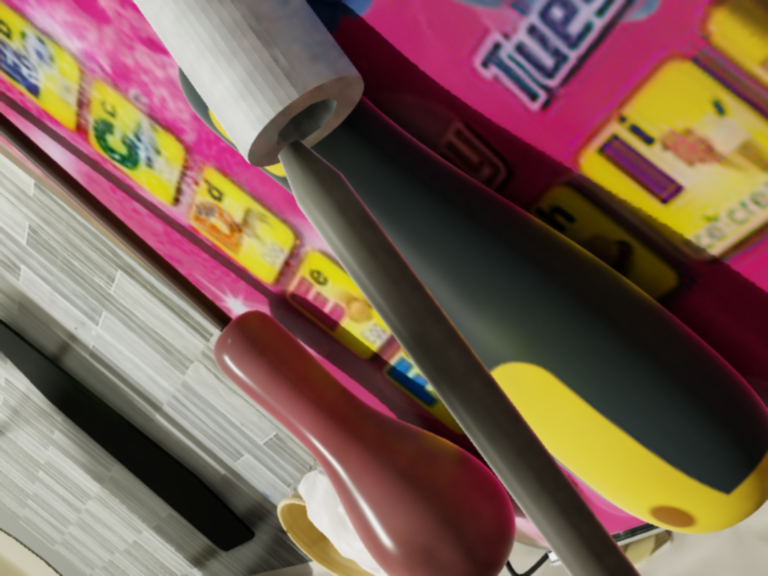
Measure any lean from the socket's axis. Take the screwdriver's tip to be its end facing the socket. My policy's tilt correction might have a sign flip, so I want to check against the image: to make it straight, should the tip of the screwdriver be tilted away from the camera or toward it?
The tip should be tilted away from the camera.

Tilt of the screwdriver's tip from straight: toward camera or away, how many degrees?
Toward, 4°

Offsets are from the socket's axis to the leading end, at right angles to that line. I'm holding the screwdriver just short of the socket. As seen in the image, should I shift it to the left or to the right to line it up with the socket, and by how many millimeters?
To the right, 3.4 mm

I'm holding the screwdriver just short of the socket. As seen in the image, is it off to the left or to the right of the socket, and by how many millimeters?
To the left, 3.4 mm
